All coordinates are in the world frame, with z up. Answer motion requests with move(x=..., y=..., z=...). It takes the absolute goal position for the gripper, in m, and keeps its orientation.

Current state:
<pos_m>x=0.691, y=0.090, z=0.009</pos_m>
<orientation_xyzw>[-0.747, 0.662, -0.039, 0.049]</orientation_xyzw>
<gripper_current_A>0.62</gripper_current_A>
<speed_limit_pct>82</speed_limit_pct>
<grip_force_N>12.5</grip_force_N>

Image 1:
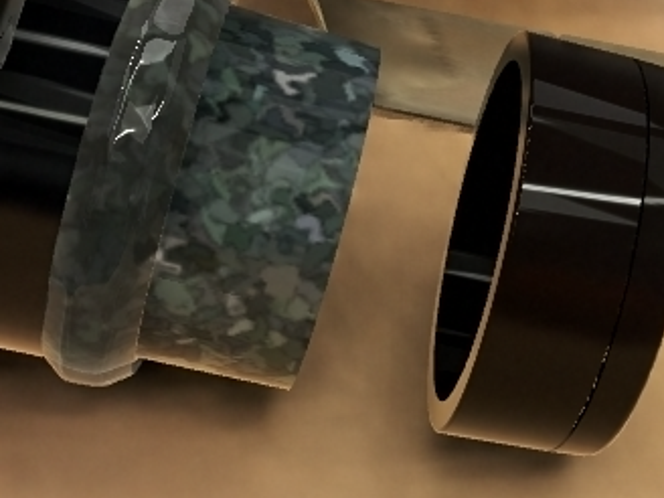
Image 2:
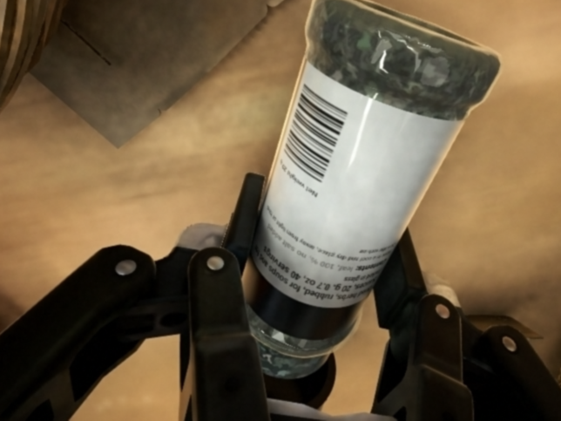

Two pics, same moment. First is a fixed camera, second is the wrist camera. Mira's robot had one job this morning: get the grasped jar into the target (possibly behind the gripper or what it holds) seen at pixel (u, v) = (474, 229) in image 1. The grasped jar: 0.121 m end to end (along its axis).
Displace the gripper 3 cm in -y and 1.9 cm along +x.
move(x=0.710, y=0.060, z=0.009)
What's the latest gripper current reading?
0.62 A
